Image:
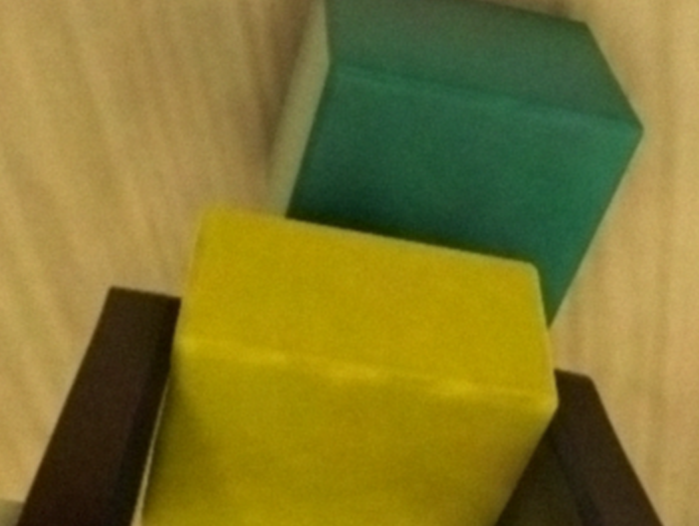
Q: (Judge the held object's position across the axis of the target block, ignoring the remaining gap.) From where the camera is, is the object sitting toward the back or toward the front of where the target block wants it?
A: back

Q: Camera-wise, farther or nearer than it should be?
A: Farther

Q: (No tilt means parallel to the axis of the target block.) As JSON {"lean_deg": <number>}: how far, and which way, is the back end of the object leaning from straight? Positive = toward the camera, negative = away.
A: {"lean_deg": -3}

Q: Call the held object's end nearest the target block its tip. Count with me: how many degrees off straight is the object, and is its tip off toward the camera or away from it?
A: 3 degrees, toward the camera.

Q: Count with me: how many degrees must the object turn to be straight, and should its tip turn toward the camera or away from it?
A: 3 degrees, away from the camera.

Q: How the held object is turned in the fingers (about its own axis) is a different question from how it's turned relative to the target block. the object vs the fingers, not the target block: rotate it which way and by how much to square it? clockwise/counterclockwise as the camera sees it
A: clockwise, 2°

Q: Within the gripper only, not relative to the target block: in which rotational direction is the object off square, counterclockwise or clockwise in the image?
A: Counterclockwise

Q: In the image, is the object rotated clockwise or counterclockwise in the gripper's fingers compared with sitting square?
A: counterclockwise

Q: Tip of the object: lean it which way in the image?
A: Left

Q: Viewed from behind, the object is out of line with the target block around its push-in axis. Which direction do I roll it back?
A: Clockwise

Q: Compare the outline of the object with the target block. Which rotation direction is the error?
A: Counterclockwise

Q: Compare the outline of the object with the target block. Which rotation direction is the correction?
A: Clockwise

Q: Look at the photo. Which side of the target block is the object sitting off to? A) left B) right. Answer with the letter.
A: A

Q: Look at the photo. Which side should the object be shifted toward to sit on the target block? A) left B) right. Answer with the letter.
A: B

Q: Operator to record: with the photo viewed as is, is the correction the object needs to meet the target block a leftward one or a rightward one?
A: Rightward
